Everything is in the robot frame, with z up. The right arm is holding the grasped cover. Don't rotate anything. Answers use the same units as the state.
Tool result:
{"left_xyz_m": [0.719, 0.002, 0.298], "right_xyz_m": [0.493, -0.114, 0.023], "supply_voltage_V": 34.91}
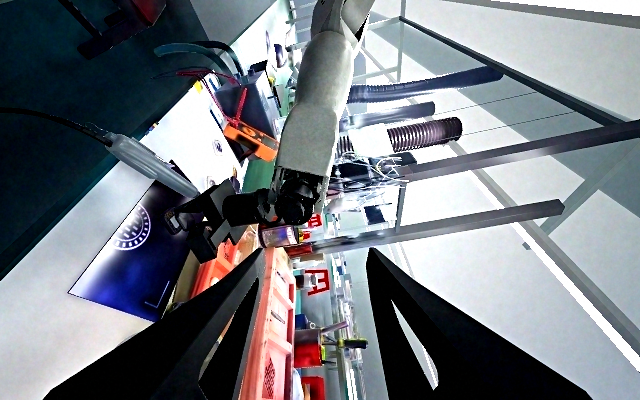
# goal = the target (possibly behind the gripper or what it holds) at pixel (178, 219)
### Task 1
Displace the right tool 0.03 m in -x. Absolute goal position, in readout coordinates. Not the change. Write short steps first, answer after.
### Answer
Now at [0.493, -0.114, 0.023]
Move by [-0.030, 0.000, 0.000]
x: 0.493 - 0.030 = 0.463
y: -0.114 + 0.000 = -0.114
z: 0.023 + 0.000 = 0.023
So: [0.463, -0.114, 0.023]
